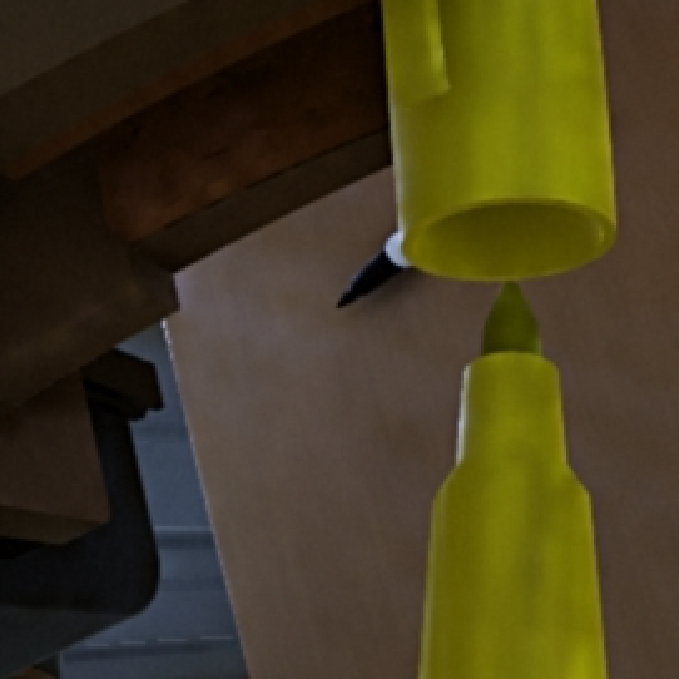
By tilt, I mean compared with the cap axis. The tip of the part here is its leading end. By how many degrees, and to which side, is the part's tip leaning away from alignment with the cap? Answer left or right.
3 degrees, right
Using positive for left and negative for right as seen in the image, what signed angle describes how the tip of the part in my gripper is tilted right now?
-3°
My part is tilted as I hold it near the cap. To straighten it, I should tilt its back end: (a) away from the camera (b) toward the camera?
a
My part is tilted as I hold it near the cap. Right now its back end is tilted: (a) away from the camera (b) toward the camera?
b
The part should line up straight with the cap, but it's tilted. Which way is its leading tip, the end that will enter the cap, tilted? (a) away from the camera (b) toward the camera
a
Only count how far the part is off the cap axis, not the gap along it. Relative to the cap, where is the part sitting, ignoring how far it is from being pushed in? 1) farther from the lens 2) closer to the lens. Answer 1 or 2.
2
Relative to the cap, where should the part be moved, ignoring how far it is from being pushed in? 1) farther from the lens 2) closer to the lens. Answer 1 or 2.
1
